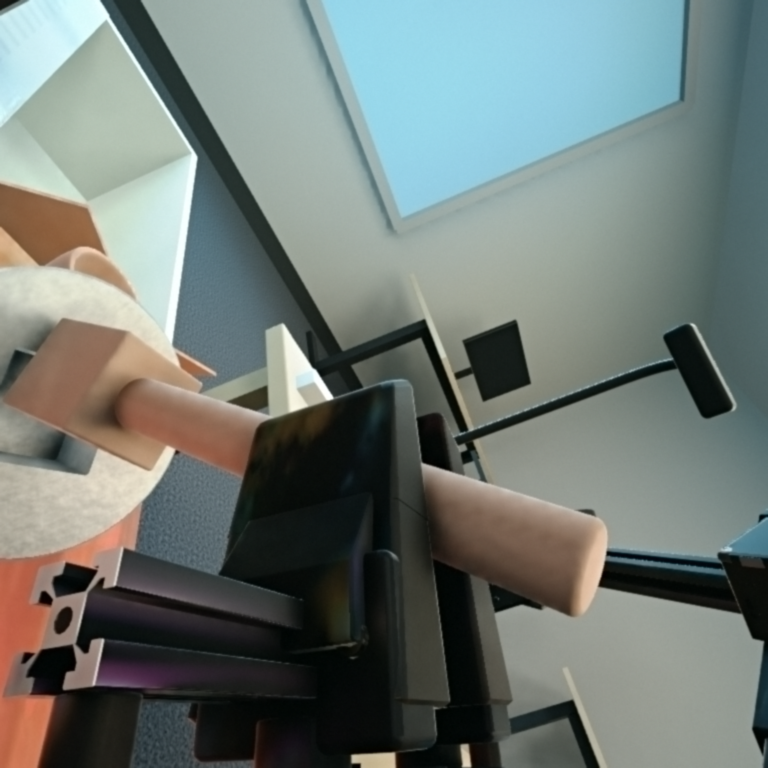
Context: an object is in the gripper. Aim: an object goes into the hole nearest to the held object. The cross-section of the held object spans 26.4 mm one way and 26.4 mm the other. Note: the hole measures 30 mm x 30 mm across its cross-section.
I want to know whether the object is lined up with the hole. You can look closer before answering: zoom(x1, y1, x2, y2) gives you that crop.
zoom(0, 180, 360, 540)
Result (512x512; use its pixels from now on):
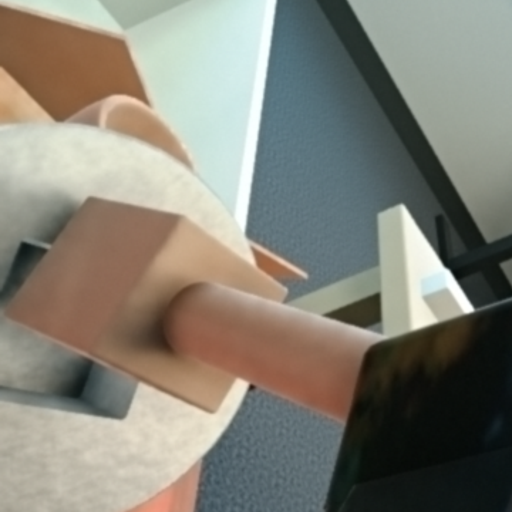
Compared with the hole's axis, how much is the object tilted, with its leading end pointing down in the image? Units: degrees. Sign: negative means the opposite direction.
-1.8
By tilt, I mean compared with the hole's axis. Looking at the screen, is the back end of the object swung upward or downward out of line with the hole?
downward
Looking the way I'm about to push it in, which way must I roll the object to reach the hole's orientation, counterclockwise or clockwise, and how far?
Counterclockwise, 13.4°.
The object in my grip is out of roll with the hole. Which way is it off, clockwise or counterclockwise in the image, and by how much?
Clockwise, by 13.4°.
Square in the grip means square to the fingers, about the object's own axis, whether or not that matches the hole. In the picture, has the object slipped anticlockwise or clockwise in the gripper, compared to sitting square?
clockwise
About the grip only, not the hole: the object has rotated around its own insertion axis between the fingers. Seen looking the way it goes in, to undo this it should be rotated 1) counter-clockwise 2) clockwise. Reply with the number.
1
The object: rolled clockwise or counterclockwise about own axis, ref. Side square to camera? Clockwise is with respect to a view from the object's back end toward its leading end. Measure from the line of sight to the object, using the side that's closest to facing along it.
Clockwise
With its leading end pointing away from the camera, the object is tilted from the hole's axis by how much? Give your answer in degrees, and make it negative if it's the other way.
-4.1
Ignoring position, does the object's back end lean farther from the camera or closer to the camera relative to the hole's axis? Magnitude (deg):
Farther, 4.1 deg
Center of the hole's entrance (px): (77, 334)
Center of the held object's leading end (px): (106, 287)
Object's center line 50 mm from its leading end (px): (261, 339)
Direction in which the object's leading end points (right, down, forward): [-0.81, -0.17, 0.56]
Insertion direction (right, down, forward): [-0.79, -0.11, 0.61]
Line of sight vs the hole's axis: 23.0 deg
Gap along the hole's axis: 3.5 mm
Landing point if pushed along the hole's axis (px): (98, 285)
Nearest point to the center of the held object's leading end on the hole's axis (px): (84, 337)
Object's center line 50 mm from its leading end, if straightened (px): (246, 323)
